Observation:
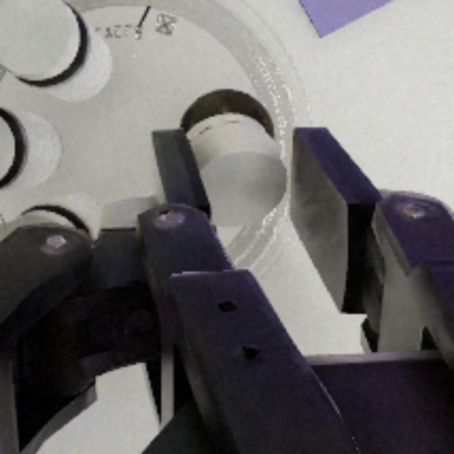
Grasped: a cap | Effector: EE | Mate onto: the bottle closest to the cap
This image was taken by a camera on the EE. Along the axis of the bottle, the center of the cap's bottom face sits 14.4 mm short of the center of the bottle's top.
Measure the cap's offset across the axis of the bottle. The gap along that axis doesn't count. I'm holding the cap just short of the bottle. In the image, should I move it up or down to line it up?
up

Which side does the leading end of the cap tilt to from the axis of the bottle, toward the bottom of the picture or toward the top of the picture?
up

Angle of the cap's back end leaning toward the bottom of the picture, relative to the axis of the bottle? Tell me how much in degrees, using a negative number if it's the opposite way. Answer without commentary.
38.4

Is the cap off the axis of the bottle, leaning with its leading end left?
yes

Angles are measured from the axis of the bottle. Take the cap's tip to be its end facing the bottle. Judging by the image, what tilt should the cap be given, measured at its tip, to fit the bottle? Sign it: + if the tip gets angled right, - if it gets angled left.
12.3°

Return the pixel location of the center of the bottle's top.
[227, 135]

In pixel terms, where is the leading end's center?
[222, 150]

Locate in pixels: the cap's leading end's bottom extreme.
[214, 186]

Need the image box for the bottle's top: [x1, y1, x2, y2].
[189, 97, 266, 173]

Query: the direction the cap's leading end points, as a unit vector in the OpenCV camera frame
[-0.11, -0.56, 0.82]

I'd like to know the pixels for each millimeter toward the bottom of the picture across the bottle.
4.2

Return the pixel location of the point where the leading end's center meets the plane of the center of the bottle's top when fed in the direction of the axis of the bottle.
[221, 151]

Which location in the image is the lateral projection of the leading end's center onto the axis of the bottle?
[230, 133]

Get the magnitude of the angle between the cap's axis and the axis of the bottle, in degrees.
41.0°
